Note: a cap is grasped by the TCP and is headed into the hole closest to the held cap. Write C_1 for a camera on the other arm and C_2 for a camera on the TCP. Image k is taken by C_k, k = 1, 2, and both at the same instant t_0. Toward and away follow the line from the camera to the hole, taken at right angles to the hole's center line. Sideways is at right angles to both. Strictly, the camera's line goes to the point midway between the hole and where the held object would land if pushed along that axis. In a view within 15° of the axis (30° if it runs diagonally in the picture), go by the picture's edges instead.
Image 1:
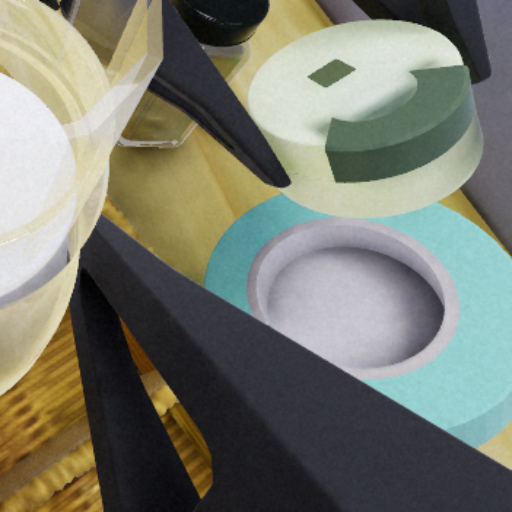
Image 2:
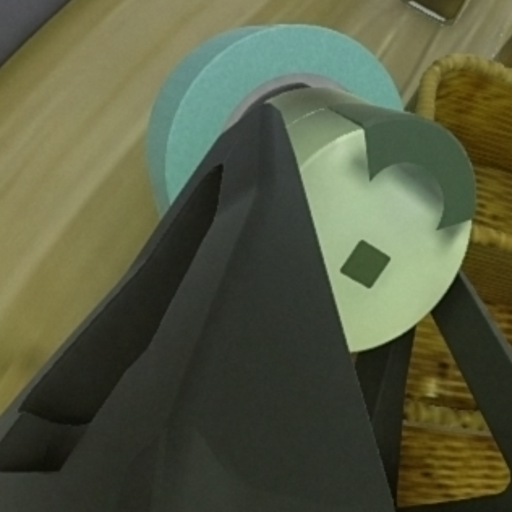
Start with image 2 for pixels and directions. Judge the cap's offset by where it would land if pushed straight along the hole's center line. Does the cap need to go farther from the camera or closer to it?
Farther from the camera, by 24 mm.
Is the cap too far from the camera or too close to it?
Too close to the camera, by 24 mm.
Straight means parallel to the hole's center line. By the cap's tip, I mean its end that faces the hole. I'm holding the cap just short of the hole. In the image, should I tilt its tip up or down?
Down
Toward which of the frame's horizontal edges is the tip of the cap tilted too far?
Toward the top edge
